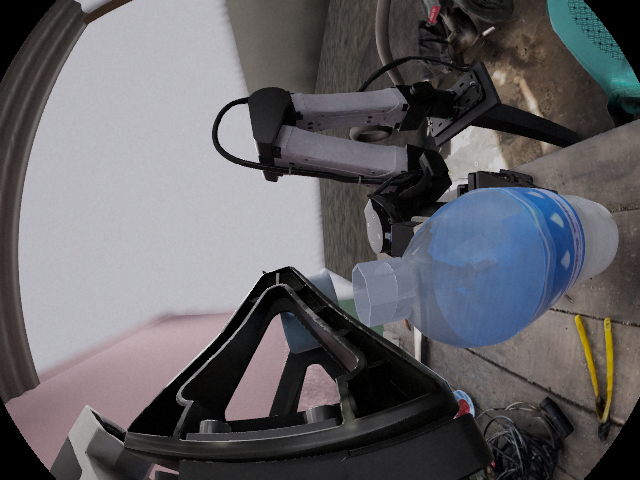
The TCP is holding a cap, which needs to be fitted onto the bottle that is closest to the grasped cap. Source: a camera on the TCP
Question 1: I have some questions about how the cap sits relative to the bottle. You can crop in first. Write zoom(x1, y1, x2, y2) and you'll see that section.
zoom(260, 220, 400, 360)
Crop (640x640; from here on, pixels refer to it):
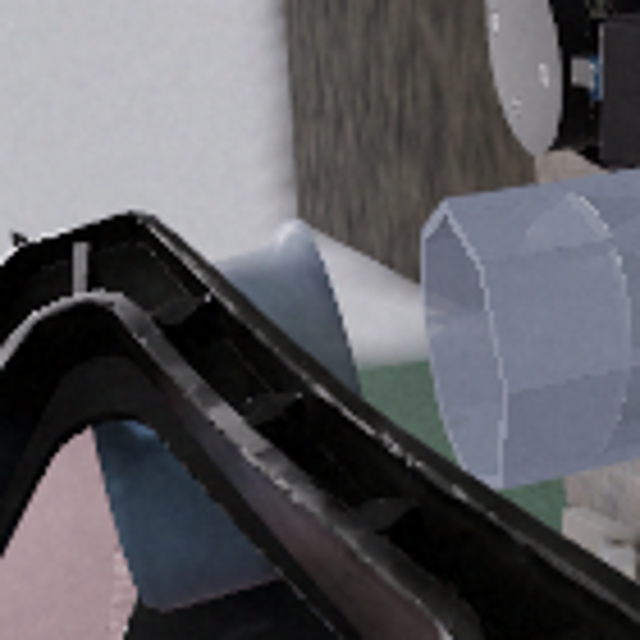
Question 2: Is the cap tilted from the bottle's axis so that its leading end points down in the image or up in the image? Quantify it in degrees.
5° up
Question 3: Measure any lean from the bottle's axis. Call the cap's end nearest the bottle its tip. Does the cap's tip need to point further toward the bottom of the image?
Yes
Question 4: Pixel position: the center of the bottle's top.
x=457, y=349
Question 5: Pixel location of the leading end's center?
x=336, y=392
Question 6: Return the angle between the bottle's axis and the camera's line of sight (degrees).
76
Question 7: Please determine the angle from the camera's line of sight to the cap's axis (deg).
83
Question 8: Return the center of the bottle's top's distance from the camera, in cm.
10.5 cm
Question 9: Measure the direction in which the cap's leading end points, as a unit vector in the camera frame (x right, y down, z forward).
[0.97, -0.20, 0.12]
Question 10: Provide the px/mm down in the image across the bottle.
10.8
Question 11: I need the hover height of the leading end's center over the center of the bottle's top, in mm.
11.4
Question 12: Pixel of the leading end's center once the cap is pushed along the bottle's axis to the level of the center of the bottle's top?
x=456, y=374
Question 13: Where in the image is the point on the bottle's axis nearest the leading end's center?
x=335, y=368
